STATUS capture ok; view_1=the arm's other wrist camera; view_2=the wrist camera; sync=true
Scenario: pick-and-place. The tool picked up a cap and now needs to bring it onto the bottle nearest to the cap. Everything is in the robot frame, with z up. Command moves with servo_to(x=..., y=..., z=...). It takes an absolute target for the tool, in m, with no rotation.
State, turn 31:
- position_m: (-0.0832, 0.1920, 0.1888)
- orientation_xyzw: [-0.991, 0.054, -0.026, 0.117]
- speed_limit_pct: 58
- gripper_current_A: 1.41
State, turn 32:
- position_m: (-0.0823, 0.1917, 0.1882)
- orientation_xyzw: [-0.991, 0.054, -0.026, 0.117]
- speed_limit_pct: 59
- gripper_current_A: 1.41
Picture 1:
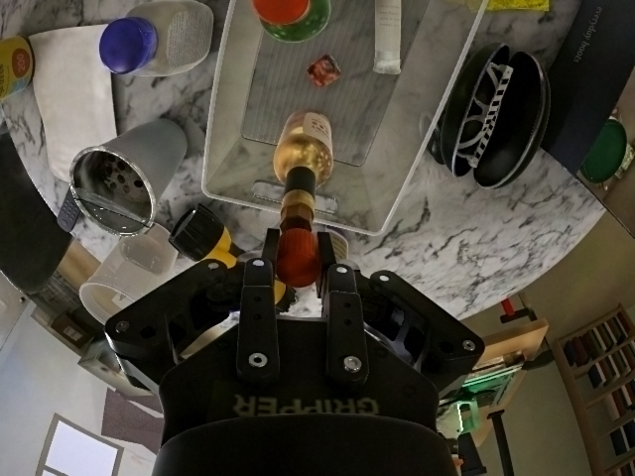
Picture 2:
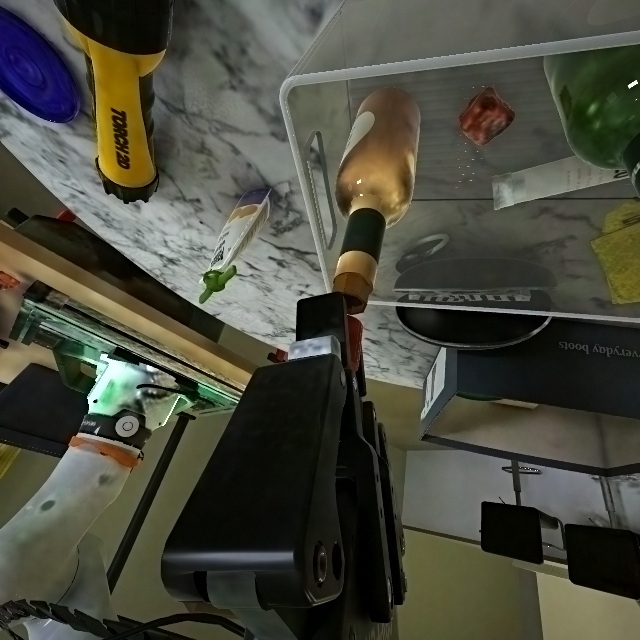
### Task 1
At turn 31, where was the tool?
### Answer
(-0.0832, 0.1920, 0.1888)
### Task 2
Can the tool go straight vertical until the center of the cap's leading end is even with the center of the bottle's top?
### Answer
servo_to(x=-0.0823, y=0.1917, z=0.1763)
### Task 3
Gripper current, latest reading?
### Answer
1.41 A
